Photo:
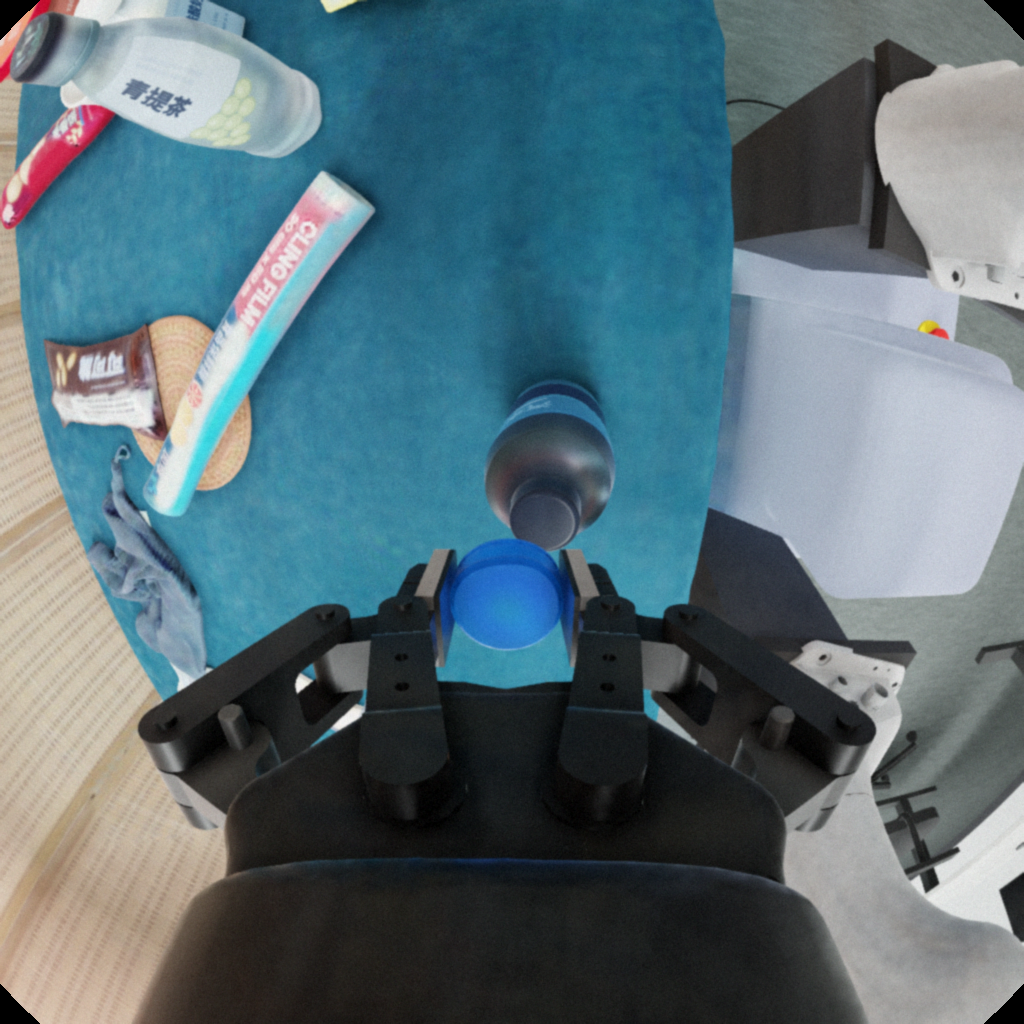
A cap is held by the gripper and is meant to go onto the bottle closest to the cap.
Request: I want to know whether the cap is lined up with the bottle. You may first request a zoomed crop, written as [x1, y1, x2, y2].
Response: [400, 430, 640, 670]
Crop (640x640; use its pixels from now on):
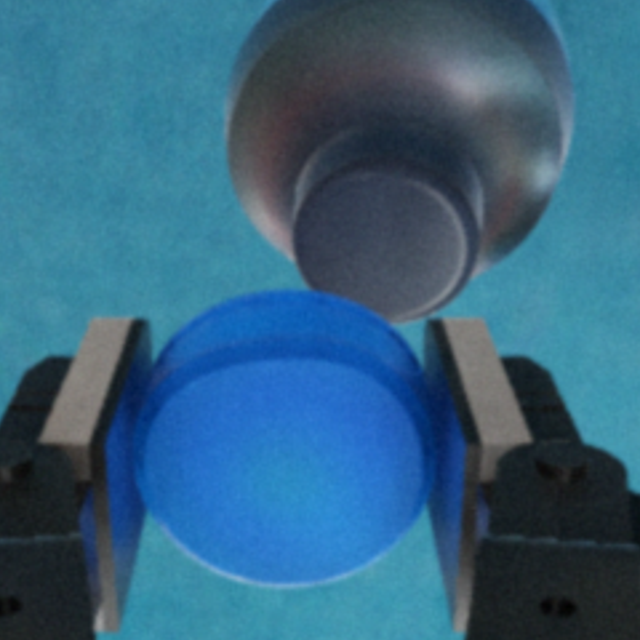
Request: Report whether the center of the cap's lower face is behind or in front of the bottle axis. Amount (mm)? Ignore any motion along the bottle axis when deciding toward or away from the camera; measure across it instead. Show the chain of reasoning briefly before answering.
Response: Leading end at (286,412), bottle at (384,250)
Gap along the axis ≈ 38.9 mm
Pushed straight on, it lands at (317,256)
Its miss has a component of 16.3 px away from the viewer
Scale that way ≈ 5.98 px/mm
Offset = 16.3 / 5.98 = 2.7 mm
Answer: Behind, 2.7 mm
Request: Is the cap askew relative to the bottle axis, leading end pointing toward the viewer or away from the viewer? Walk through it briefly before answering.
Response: Leading end at (286,412)
10 mm back along its center line: (286,452)
If it were straight, that would be at (276,463)
The difference has a component of 12.1 px toward the viewer
At about 6.81 px/mm, that's 12.1 / 6.81 = 1.8 mm
Its back end leans asin(1.8 / 10) = 10° that way, so its leading end points away from the viewer
Answer: Away
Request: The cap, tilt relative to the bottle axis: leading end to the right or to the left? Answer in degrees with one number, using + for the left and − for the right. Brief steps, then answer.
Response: Leading end at (286,412)
10 mm back along its center line: (286,452)
If it were straight, that would be at (276,463)
The difference has a component of 8.7 px to the right
At about 8.78 px/mm, that's 8.7 / 8.78 = 1.0 mm
Its back end leans asin(1.0 / 10) = 6° that way, so its leading end points to the left
Answer: 6
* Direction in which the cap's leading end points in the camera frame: [-0.01, -0.31, 0.95]
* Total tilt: 12 degrees
